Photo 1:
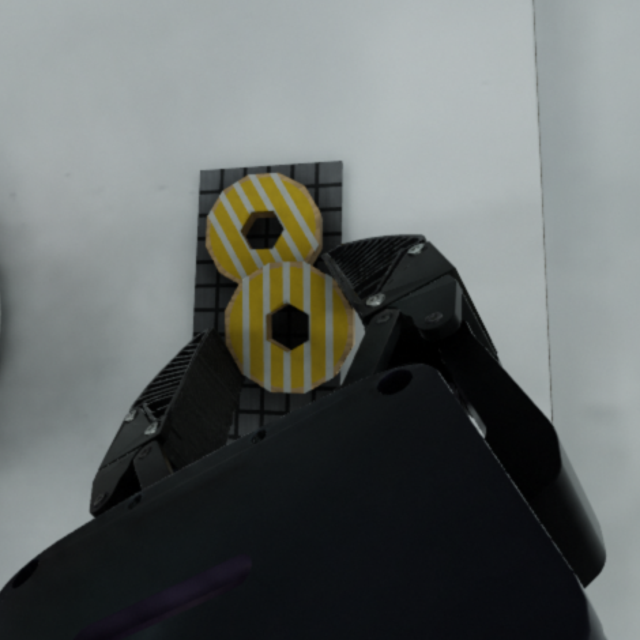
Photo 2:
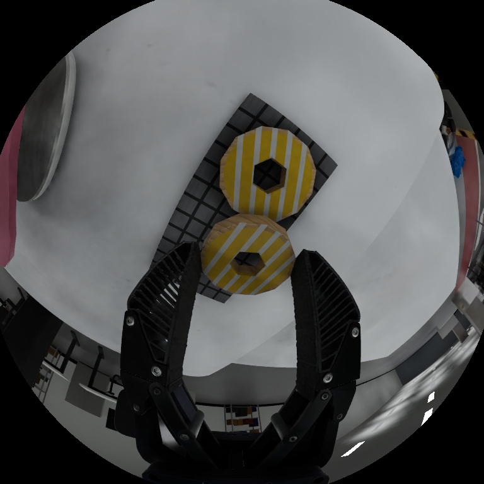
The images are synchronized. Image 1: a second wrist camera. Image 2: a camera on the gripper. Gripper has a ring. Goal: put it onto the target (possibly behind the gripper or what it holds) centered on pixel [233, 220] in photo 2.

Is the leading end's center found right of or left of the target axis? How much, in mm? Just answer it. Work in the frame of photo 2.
Right, 5.8 mm
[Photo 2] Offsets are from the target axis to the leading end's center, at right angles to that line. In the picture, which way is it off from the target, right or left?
right
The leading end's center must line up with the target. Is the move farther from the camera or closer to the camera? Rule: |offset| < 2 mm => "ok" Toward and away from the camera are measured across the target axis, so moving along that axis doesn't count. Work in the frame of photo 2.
Closer
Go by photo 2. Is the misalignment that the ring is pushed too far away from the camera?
Yes
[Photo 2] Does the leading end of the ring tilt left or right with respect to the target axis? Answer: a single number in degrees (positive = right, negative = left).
7
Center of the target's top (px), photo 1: [264, 309]
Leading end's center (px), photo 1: [292, 326]
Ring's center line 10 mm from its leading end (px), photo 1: [287, 327]
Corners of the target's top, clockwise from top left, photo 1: [199, 169], [342, 159], [339, 471], [186, 460]
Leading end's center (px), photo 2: [247, 253]
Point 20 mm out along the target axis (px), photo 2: [234, 234]
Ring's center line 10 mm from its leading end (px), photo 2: [247, 264]
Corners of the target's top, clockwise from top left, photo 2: [250, 92], [338, 165], [224, 304], [148, 270]
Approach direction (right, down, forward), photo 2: [-0.08, -0.49, 0.87]
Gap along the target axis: 14.7 mm
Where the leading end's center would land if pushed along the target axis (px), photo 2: [245, 242]
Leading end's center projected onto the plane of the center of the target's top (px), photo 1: [297, 329]
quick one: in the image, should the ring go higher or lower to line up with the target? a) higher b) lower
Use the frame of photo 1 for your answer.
a
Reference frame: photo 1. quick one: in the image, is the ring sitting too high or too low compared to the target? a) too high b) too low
b
